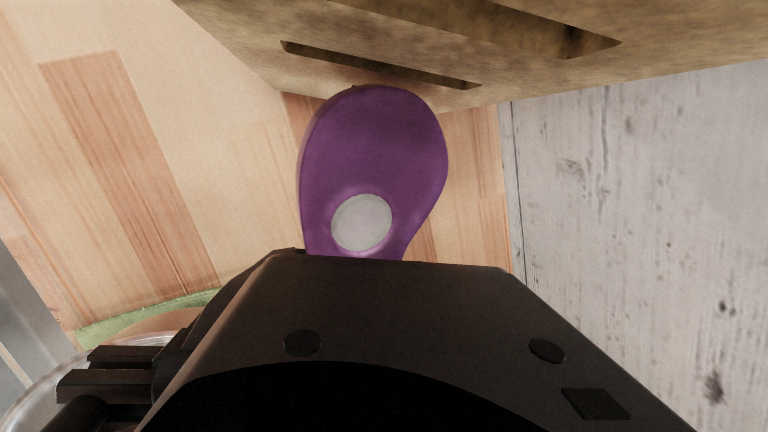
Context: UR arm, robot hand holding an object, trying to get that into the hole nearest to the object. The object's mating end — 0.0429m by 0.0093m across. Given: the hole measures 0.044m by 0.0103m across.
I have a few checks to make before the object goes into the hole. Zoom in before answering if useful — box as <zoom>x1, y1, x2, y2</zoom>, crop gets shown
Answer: <zoom>180, 0, 570, 390</zoom>
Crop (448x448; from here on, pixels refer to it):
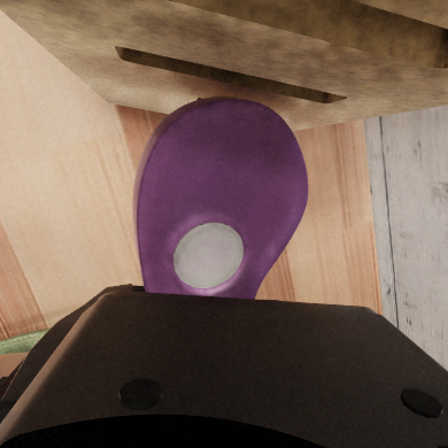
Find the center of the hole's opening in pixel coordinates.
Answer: (235, 78)
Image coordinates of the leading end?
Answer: (234, 97)
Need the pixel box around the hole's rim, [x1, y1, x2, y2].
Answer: [113, 44, 350, 104]
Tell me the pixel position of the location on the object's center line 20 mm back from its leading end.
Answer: (225, 187)
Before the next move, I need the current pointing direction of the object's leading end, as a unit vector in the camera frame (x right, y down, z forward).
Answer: [0.10, -0.91, -0.41]
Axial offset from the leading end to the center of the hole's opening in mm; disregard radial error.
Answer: 2.1 mm
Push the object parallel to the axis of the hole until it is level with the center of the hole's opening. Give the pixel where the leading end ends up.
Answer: (236, 86)
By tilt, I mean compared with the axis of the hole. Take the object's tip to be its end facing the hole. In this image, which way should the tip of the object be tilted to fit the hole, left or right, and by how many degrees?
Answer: Right, 3.2 degrees
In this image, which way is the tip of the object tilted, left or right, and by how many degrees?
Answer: Left, 3.2 degrees
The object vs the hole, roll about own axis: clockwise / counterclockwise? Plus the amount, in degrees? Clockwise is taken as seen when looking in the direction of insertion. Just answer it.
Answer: 12.3° clockwise
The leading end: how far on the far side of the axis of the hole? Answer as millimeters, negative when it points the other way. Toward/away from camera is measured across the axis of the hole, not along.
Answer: +7.2
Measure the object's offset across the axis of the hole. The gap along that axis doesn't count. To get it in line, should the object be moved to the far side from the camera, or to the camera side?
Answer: To the camera side, 7.2 mm.
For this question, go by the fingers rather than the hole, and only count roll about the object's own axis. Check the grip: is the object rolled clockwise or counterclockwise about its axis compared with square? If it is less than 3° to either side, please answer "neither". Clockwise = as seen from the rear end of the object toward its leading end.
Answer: Clockwise
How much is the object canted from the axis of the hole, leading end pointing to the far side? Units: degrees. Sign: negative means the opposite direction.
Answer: -10.5
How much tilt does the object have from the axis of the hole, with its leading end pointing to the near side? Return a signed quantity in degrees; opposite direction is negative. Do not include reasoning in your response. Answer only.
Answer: +10.5
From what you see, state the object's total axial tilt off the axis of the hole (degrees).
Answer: 10.9
